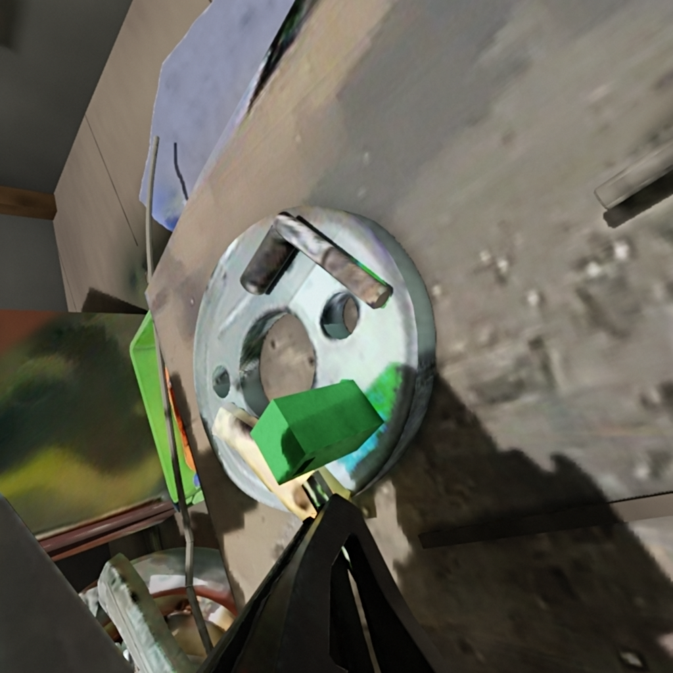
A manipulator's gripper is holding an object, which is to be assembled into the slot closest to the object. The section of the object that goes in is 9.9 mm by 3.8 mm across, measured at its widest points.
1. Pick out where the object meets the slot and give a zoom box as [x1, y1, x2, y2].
[270, 420, 370, 520]
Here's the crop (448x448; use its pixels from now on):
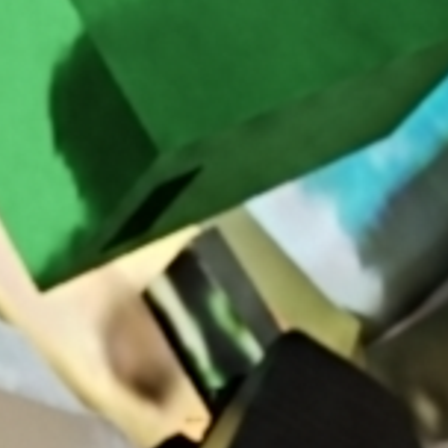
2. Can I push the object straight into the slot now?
Yes. It's lined up and straight, so guide it straight in.
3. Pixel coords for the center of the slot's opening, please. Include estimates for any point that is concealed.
(150, 210)
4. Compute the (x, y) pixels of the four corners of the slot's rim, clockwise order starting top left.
(156, 185), (206, 163), (145, 234), (95, 256)
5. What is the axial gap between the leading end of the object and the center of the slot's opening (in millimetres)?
4.5 mm
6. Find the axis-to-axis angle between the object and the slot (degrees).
0 degrees
